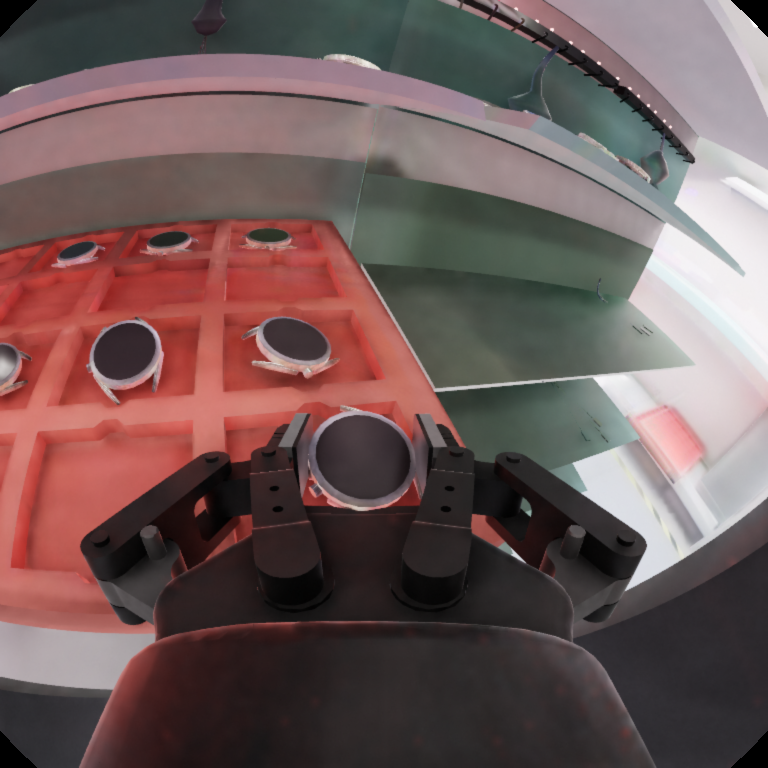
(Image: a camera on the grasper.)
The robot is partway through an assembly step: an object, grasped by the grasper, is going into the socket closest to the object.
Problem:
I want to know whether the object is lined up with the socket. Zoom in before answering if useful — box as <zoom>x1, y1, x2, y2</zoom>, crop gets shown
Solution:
<zoom>160, 270, 630, 740</zoom>
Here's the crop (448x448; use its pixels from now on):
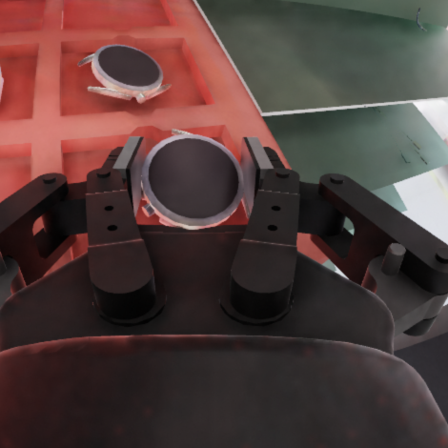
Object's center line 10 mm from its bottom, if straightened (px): [194, 174]
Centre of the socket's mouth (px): [162, 190]
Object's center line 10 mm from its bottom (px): [194, 176]
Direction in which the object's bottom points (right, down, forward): [-0.22, 0.63, 0.74]
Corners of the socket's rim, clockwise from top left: [59, 133], [223, 119], [282, 246], [75, 290]
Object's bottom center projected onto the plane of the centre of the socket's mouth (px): [189, 191]
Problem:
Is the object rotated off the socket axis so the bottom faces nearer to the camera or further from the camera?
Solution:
Further
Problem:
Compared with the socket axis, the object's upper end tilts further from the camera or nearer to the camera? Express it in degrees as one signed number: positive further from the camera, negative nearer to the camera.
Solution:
-6
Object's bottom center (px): [190, 186]
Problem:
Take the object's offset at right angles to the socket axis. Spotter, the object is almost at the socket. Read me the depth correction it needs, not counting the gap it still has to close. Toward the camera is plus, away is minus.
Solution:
+3 mm
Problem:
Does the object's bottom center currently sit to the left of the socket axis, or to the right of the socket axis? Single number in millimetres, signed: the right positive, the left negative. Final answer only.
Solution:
12
